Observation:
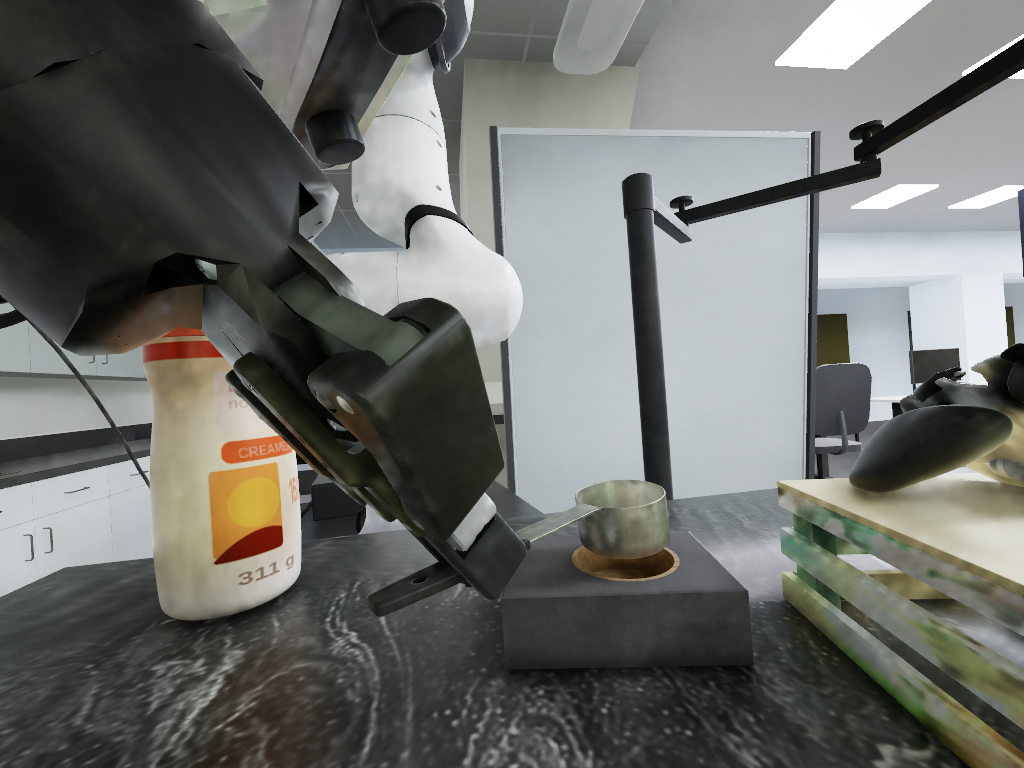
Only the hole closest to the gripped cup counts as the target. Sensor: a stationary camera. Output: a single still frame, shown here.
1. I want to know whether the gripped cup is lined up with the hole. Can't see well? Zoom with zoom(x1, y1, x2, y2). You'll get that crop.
zoom(540, 430, 730, 620)
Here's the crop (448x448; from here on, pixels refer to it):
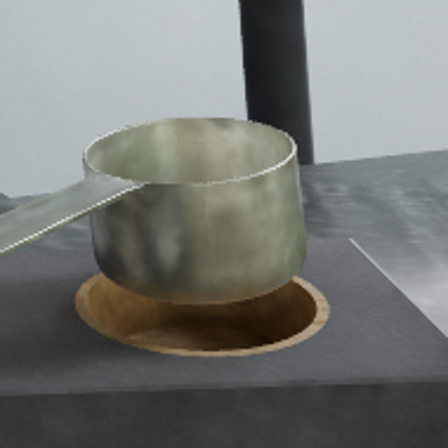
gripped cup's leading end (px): (199, 262)
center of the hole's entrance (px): (198, 300)
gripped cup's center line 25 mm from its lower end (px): (186, 142)
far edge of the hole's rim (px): (195, 259)
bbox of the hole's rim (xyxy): [86, 259, 316, 350]
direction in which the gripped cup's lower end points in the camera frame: [0.12, 0.99, 0.05]
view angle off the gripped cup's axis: 66.2°
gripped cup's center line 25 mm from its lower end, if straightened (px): (190, 140)
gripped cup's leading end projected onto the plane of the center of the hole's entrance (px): (202, 299)
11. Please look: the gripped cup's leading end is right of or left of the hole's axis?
right
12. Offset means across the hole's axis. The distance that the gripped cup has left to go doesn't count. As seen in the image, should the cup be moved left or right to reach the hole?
Left
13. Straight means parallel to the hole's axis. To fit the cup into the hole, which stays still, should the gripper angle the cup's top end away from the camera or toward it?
Angle the top end 3.7 degrees away from the camera.
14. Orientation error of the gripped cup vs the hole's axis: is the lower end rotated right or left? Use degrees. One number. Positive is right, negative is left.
2.2
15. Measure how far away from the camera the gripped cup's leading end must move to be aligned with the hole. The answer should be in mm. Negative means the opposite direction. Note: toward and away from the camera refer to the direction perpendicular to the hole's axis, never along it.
-0.5
